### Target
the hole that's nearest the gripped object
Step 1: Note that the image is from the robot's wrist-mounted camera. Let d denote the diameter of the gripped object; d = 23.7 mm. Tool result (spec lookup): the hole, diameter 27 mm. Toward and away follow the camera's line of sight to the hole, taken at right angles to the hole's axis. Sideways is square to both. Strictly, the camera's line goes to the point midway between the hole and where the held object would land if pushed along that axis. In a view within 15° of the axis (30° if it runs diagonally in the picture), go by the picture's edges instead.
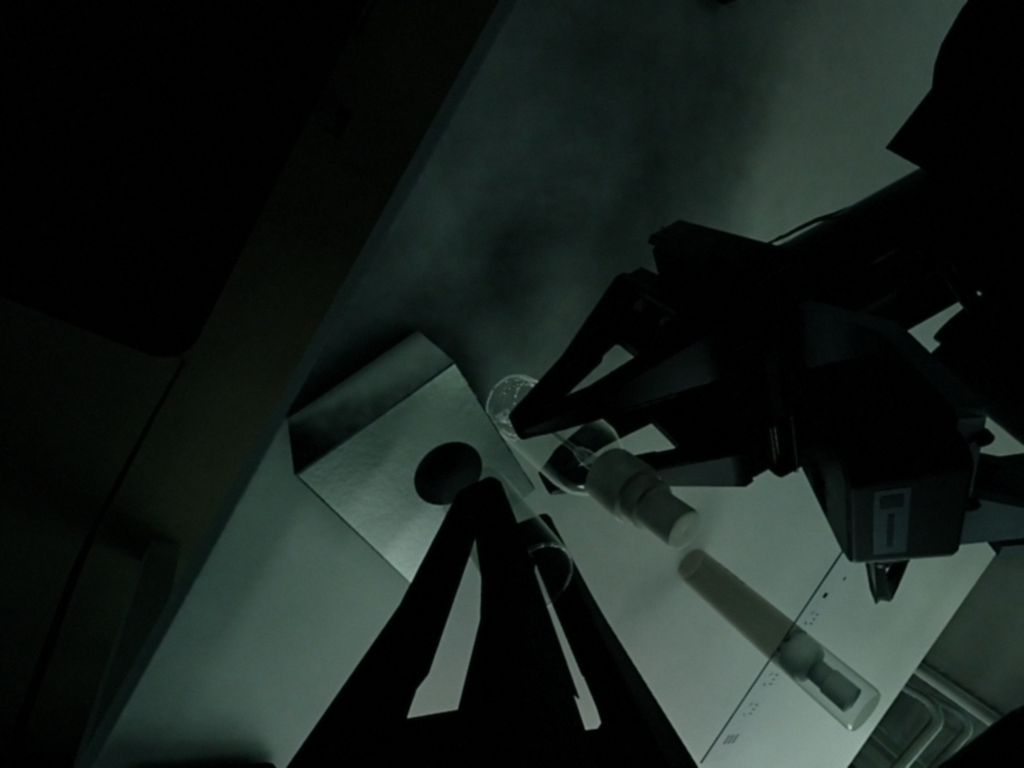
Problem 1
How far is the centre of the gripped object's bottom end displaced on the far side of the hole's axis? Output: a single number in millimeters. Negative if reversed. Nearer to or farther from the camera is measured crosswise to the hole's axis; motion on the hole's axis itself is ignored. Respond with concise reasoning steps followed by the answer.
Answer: Leading end at [476, 499], hole at [449, 474]
Gap along the axis ≈ 24.2 mm
Pushed straight in, it lands at [451, 464]
Its miss has a component of 6.6 px to the near side
Scale that way ≈ 2.13 px/mm
Offset = 6.6 / 2.13 = 3.1 mm
Answer: -3.1

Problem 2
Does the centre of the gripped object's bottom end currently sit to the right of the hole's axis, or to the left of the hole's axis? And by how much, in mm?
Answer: 2.9 mm right
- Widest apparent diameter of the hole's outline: 73 px
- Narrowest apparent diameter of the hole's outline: 57 px
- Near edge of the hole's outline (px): [432, 449]
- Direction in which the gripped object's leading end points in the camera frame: [-0.45, -0.32, 0.84]
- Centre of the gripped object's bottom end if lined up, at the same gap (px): [473, 510]
